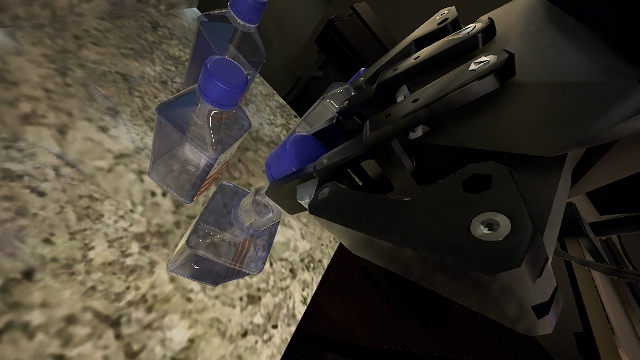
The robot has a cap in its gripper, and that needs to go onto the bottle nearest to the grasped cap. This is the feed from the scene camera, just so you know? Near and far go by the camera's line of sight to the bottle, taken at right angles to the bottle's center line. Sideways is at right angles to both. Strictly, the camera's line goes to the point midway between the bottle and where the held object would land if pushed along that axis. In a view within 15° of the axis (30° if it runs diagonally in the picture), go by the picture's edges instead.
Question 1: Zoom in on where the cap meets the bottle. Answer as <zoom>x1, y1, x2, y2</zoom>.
<zoom>220, 110, 360, 250</zoom>
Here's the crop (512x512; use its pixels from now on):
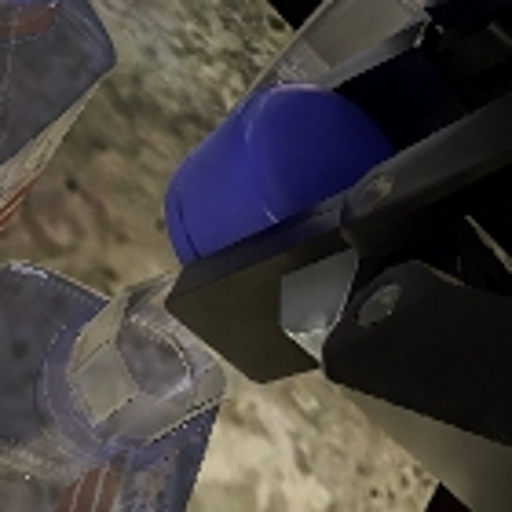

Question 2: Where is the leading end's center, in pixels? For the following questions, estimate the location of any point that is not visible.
[255, 229]

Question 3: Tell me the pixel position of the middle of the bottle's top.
[181, 342]

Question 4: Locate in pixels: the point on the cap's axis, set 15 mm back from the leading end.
[306, 188]

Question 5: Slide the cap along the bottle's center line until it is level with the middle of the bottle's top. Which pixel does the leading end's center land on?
[202, 275]

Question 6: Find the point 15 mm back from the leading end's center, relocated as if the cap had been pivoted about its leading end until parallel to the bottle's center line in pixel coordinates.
[303, 187]

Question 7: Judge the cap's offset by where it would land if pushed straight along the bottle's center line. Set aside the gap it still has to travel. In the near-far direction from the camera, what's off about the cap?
It's too far from the camera.

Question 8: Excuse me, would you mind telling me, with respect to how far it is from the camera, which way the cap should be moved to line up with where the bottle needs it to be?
Nearer the camera
